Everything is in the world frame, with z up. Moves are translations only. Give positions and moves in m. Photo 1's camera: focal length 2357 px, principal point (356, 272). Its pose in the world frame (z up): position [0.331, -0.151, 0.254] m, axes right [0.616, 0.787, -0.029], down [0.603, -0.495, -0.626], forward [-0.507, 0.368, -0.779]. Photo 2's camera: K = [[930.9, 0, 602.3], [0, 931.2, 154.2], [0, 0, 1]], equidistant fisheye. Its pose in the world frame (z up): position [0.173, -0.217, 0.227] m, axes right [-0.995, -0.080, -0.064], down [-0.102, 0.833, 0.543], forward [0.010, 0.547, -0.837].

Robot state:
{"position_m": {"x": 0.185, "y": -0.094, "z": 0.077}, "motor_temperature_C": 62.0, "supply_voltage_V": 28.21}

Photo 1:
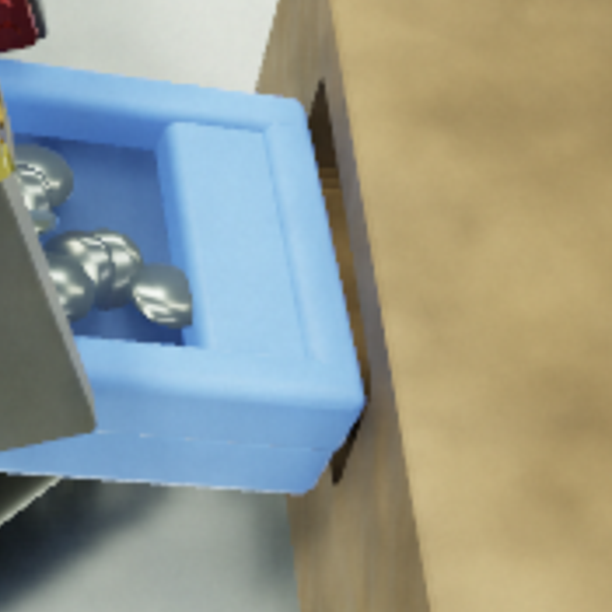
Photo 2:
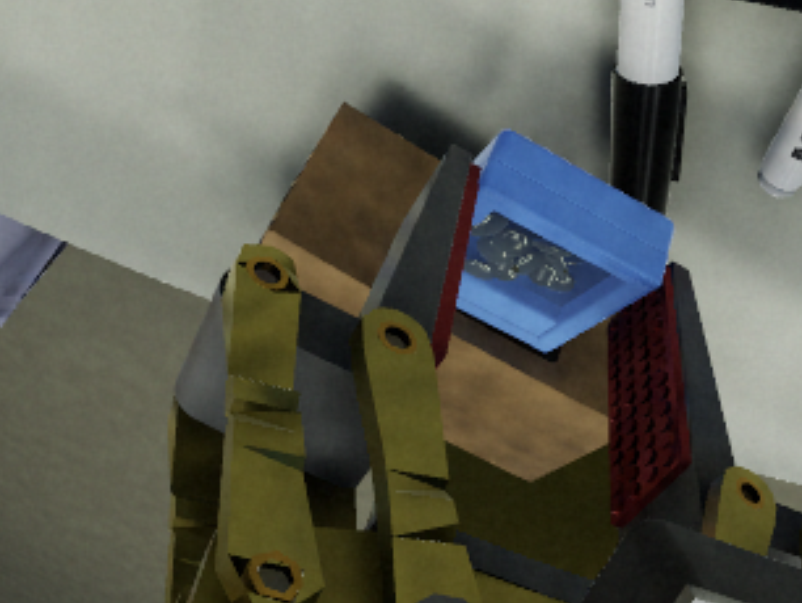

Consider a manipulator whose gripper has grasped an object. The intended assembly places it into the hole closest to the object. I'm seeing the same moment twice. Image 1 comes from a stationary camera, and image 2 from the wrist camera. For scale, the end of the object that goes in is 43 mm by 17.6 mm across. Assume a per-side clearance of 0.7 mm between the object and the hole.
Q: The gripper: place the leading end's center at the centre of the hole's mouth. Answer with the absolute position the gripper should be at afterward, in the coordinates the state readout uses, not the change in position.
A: {"x": 0.183, "y": -0.090, "z": 0.075}
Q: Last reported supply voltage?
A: 28.21 V
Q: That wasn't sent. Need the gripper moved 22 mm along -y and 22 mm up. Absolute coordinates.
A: {"x": 0.185, "y": -0.116, "z": 0.099}
